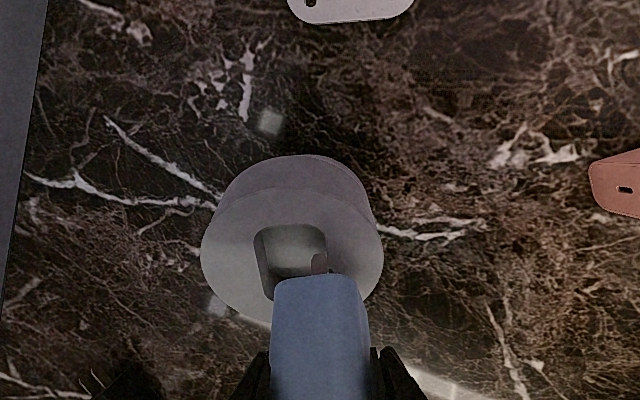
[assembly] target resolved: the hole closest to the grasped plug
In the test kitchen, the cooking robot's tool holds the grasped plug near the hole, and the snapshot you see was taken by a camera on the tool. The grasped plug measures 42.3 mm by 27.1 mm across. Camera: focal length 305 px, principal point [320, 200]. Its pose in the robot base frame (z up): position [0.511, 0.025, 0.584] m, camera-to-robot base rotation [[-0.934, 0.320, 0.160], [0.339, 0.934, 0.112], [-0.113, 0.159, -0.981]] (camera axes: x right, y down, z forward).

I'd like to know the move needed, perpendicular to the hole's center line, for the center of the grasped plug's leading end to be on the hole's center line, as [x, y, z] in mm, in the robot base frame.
[14.6, 2.9, -1.2]
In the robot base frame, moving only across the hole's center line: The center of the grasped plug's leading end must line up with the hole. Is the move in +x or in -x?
+x
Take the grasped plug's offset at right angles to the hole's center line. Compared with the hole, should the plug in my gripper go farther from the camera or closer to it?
It should go farther from the camera.
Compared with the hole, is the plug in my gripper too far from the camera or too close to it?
It's too close to the camera.
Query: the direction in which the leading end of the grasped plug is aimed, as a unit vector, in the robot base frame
[-0.12, -0.64, -0.76]
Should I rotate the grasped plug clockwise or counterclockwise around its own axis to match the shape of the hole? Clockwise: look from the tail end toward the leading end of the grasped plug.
clockwise
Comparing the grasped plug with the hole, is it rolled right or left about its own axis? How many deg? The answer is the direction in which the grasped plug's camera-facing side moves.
left, 11°
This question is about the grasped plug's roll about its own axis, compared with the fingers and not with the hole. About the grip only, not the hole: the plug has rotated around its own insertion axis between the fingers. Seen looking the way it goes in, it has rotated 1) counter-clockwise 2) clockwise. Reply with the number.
1
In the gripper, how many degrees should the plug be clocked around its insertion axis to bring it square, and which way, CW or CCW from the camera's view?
14° CW
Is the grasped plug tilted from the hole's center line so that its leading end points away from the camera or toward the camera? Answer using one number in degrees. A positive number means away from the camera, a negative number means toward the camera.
-18
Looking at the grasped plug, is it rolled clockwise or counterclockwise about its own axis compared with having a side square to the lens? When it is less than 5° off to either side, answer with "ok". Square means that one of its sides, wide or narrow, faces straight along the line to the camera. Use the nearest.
counterclockwise
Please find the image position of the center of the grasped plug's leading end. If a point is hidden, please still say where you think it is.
[323, 262]
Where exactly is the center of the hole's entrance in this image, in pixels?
[293, 267]
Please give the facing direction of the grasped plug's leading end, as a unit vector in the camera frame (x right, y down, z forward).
[-0.01, -0.76, 0.66]
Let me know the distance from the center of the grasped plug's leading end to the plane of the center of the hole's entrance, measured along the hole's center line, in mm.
6.0 mm
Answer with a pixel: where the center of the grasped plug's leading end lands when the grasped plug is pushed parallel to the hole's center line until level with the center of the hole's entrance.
[322, 252]
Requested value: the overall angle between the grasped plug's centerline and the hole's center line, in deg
18°
